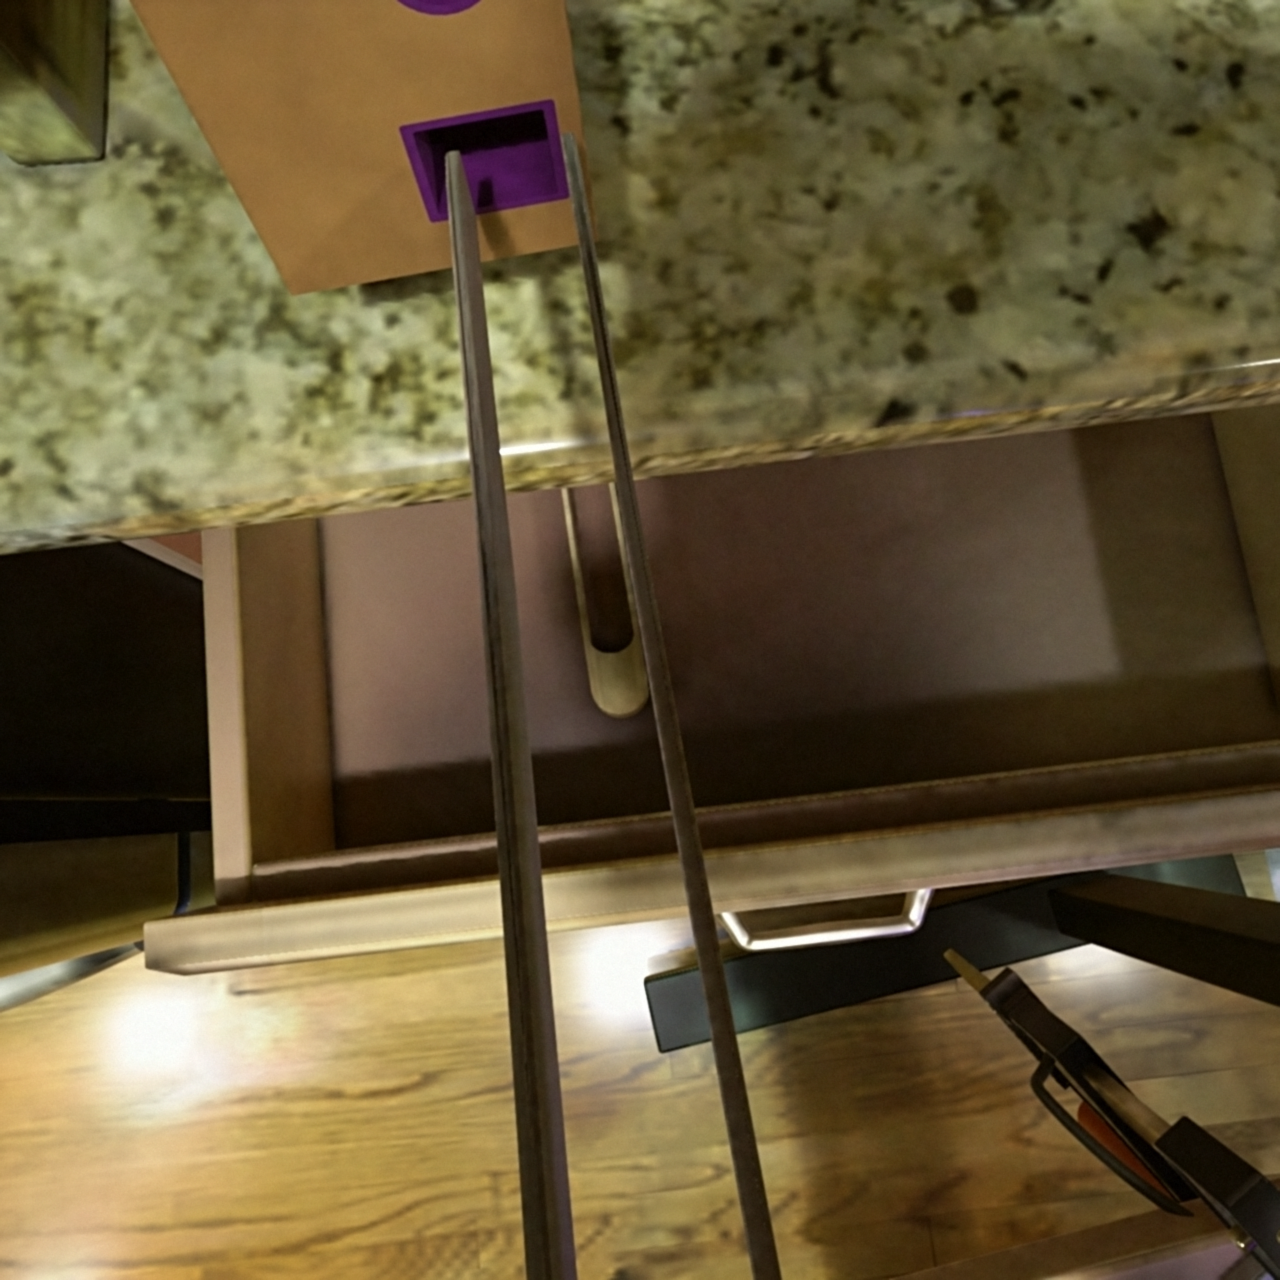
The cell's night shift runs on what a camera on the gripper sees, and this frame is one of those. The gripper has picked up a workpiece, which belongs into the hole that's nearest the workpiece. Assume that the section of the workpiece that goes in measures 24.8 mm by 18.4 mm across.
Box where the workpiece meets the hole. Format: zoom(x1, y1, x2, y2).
zoom(190, 0, 880, 690)
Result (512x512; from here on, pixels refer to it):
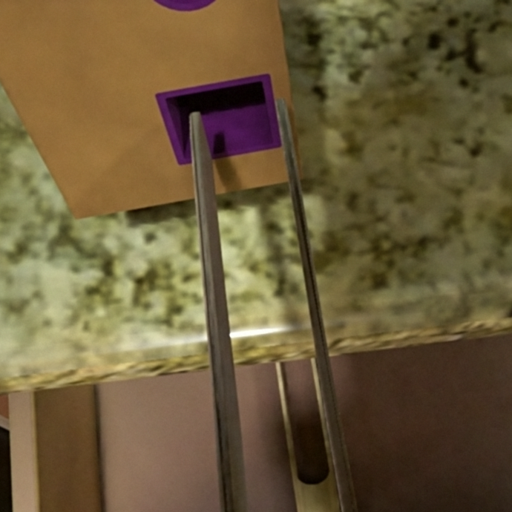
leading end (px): (242, 131)
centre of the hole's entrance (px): (221, 121)
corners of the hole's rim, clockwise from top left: (164, 98), (262, 80), (273, 143), (184, 159)
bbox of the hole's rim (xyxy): [164, 80, 273, 159]
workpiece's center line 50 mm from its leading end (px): (260, 266)
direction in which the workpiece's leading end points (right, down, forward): [-0.14, -0.86, 0.48]
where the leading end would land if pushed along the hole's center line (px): (238, 105)

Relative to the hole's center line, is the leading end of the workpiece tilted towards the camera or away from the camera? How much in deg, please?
away, 4 degrees

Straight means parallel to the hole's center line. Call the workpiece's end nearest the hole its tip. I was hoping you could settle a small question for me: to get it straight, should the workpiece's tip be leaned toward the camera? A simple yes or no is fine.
Yes

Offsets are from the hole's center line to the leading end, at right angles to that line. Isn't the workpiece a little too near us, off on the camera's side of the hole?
Yes

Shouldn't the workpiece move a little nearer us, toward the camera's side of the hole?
No

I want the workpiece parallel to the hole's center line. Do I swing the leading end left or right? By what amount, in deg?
left, 1 degree

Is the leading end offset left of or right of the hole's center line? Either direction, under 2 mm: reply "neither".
right

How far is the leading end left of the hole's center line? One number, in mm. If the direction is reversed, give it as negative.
-5
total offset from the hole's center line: 7 mm
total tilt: 5 degrees
